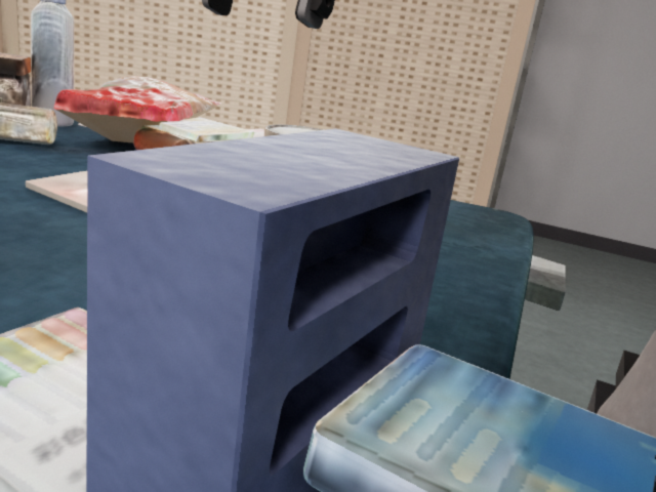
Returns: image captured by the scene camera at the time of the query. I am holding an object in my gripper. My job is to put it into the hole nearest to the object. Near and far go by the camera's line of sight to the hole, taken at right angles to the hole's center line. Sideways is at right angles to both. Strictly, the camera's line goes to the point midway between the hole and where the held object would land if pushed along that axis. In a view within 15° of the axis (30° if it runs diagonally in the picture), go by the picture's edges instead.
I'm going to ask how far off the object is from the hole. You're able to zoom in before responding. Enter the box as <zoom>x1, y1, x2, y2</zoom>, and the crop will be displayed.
<zoom>210, 102, 600, 492</zoom>
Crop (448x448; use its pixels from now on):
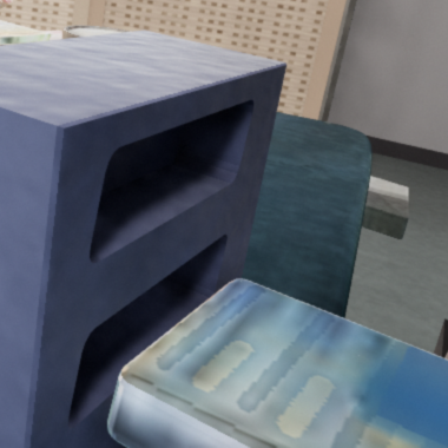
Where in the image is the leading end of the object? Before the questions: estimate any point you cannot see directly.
[173, 343]
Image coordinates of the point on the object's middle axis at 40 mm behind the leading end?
[357, 430]
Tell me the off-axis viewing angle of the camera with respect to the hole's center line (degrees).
69°
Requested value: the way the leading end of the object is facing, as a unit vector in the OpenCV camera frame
[-0.84, -0.29, 0.47]
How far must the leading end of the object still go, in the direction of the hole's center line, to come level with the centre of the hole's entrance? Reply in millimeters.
1.2 mm
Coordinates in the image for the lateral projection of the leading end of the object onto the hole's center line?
[165, 319]
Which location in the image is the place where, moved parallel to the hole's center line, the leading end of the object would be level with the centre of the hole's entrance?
[168, 340]
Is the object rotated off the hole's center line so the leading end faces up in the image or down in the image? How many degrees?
Up, 1°
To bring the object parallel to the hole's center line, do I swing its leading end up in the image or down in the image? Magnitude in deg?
Down, 1°
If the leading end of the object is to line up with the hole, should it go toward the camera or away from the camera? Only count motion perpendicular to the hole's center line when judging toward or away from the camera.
Toward
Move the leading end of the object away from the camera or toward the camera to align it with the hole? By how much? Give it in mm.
Toward, 10.3 mm
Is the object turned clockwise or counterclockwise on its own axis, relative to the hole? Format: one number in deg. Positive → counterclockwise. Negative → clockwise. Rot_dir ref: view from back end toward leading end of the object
0
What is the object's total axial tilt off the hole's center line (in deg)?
1°
